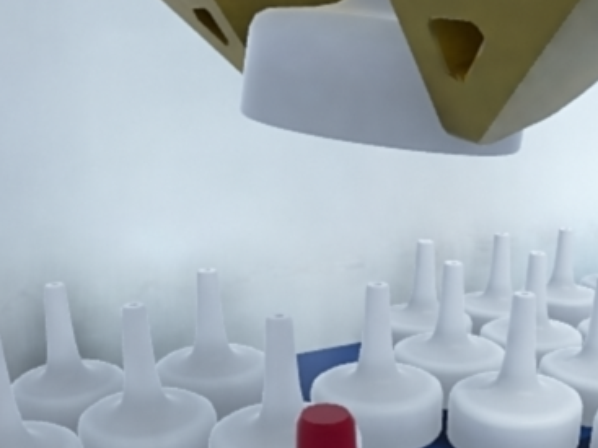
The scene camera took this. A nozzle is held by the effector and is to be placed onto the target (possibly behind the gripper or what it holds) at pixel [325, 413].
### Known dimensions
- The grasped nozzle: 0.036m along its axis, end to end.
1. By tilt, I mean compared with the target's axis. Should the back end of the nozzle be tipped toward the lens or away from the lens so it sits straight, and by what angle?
Away from the lens, 7°
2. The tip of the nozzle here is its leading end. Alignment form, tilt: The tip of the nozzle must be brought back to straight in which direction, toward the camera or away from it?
The tip must be brought back 7° toward the camera.
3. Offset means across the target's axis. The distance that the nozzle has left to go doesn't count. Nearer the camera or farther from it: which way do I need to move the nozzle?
Nearer the camera.
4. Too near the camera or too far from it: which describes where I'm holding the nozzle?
Too far from it.
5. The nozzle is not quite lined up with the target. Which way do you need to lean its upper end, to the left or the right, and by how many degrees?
To the left, 6°
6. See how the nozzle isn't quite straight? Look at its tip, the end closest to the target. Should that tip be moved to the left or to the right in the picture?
Right
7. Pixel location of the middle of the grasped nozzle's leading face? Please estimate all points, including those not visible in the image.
(380, 124)
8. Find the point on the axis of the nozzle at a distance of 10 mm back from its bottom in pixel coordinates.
(394, 38)
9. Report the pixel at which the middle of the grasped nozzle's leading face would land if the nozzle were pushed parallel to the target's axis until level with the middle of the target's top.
(375, 394)
